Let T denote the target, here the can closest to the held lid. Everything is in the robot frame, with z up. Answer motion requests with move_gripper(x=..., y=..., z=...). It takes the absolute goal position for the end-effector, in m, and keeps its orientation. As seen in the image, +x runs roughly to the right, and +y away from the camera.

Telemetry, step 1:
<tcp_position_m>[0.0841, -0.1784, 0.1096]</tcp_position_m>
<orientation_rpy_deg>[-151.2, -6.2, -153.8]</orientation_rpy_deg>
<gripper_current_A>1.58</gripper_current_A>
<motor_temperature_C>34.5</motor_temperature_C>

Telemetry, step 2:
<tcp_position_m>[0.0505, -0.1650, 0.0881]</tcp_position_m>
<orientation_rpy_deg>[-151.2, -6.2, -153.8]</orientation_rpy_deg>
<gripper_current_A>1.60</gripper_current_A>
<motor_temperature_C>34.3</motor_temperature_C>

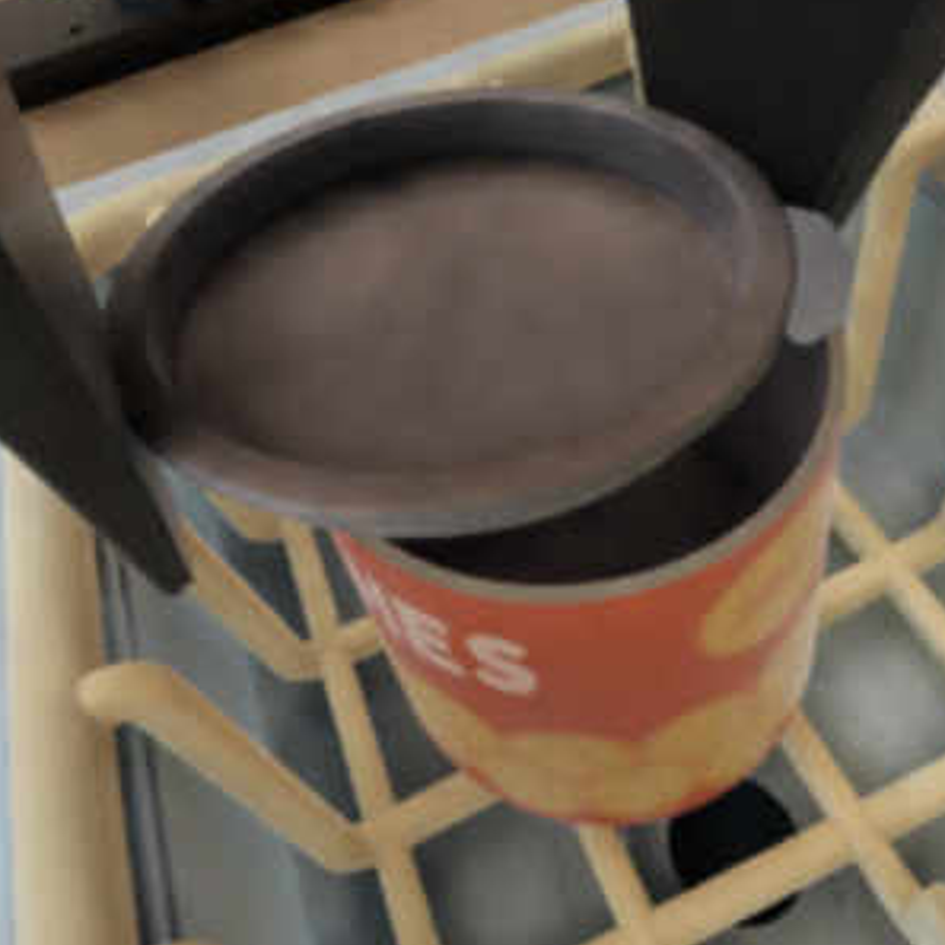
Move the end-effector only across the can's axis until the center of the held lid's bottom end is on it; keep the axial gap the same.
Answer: move_gripper(x=0.0597, y=-0.1596, z=0.0881)
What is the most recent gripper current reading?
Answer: 1.60 A
